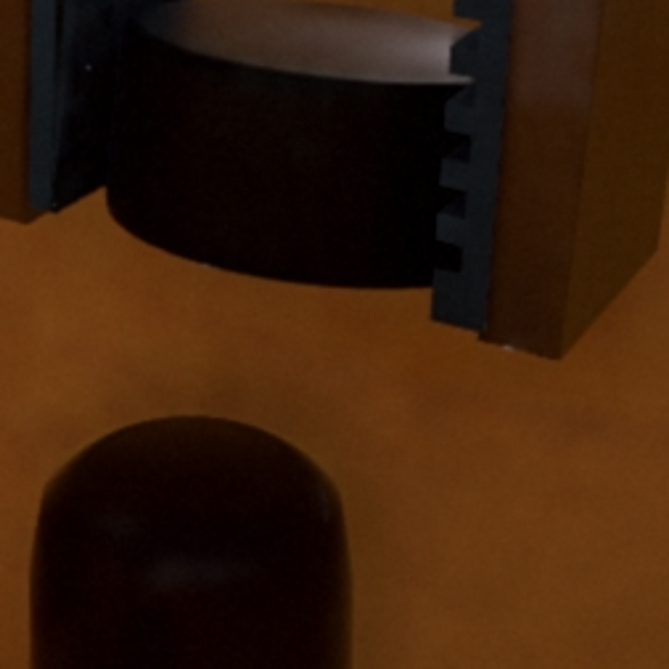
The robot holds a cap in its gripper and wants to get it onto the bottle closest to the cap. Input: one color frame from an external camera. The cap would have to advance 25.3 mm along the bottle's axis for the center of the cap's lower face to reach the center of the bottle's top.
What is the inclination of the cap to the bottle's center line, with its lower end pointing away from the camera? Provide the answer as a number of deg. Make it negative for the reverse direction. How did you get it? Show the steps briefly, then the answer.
If it were straight, the cap would be seen about 62° from end-on
It's seen about 74° from end-on
Its tail end leans 74 - 62 = 12° away from the camera, so its lower end points toward the camera
Answer: -12
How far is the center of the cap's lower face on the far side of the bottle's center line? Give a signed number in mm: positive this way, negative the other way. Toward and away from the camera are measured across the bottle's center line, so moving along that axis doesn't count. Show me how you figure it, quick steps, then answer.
Lower end at (308, 226), bottle at (190, 475)
Gap along the axis ≈ 25.3 mm
Pushed straight on, it lands at (304, 504)
Its miss has a component of 27.3 px toward the camera
Scale that way ≈ 7.14 px/mm
Offset = 27.3 / 7.14 = 3.8 mm
Answer: -3.8
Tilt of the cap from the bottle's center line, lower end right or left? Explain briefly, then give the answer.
Lower end at (308, 226)
10 mm back along its center line: (322, 100)
If it were straight, that would be at (310, 108)
The difference has a component of 13.0 px right
At about 13.3 px/mm, that's 13.0 / 13.3 = 1.0 mm
Its tail end leans asin(1.0 / 10) = 6° that way, so its lower end points left
Answer: left
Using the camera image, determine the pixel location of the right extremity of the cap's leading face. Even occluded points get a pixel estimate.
(515, 248)
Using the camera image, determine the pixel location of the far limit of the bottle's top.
(193, 404)
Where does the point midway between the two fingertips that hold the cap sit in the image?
(307, 216)
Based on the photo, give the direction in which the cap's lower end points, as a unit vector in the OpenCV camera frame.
[-0.09, 0.98, 0.17]
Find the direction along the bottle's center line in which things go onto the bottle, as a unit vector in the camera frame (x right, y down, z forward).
[0.02, 0.93, 0.37]
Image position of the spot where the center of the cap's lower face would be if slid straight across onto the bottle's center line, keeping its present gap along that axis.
(188, 202)
